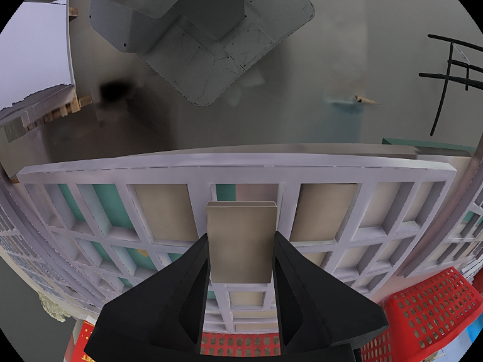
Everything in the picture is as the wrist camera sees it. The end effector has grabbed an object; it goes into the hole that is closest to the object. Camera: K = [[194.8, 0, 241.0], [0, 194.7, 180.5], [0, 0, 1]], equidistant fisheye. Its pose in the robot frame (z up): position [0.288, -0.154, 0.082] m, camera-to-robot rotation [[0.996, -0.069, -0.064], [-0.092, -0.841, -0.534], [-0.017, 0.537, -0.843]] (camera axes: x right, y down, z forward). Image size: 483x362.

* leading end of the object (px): [241, 241]
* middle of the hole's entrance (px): [247, 221]
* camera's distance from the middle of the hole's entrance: 12.2 cm
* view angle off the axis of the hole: 44.4°
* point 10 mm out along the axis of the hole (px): [247, 233]
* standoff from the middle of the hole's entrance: 10.7 mm
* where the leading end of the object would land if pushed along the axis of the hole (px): [241, 229]
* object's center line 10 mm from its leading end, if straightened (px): [241, 254]
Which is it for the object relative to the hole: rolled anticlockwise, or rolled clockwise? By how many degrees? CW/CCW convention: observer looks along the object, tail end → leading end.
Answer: clockwise, 0.6°
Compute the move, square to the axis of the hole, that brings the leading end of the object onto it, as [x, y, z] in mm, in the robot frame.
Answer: [4.0, 6.7, 0.0]
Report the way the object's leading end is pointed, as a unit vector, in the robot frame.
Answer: [-0.04, -0.34, -0.94]
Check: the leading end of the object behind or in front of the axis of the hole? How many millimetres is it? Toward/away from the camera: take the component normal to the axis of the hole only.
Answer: behind, 7.0 mm
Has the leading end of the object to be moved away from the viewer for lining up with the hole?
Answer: no
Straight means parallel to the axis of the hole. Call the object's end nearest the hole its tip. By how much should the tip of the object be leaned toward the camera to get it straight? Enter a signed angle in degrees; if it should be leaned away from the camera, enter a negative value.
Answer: 20.3°
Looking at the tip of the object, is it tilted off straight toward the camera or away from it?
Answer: Away
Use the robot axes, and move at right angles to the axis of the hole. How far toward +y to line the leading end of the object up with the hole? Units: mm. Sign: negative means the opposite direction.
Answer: 6.7
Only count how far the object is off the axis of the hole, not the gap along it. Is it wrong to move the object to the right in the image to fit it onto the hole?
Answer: No
